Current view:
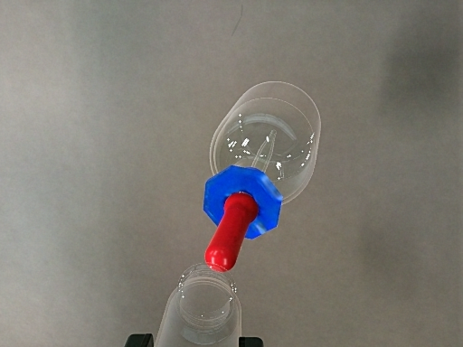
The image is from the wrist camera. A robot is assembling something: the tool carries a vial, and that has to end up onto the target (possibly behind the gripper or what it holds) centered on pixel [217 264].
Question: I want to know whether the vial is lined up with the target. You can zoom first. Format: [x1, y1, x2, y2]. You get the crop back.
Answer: [110, 187, 270, 347]
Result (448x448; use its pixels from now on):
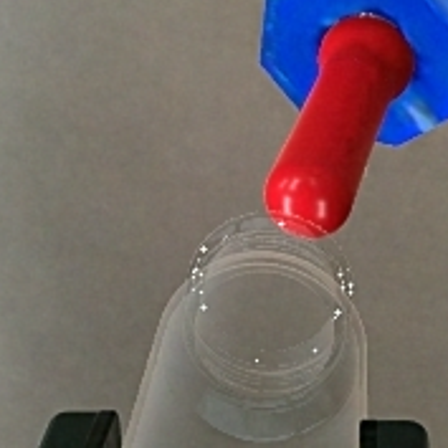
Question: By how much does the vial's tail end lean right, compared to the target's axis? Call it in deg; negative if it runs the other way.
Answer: 6
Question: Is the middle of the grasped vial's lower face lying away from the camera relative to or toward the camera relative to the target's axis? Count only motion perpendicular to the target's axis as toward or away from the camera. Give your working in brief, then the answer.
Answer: Leading end at (270, 287), target at (299, 218)
Gap along the axis ≈ 6.0 mm
Pushed straight on, it lands at (282, 260)
Its miss has a component of 45.7 px away from the camera
Scale that way ≈ 5.38 px/mm
Offset = 45.7 / 5.38 = 8.5 mm
So: away
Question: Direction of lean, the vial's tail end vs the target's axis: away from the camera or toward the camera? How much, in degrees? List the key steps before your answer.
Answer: If it were straight, the vial would be seen about 44° from end-on
It's seen about 25° from end-on
Its tail end leans 44 - 25 = 19° toward the camera, so its leading end points away from the camera
So: toward, 19 deg
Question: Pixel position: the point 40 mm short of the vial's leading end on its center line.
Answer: (248, 442)
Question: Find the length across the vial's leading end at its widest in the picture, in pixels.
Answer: 168 px
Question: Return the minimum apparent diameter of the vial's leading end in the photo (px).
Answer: 155 px
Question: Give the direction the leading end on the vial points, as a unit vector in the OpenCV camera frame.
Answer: [0.02, -0.21, 0.98]
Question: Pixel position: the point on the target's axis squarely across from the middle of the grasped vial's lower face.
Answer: (288, 245)
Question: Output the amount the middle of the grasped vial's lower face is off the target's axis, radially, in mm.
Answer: 8.5 mm
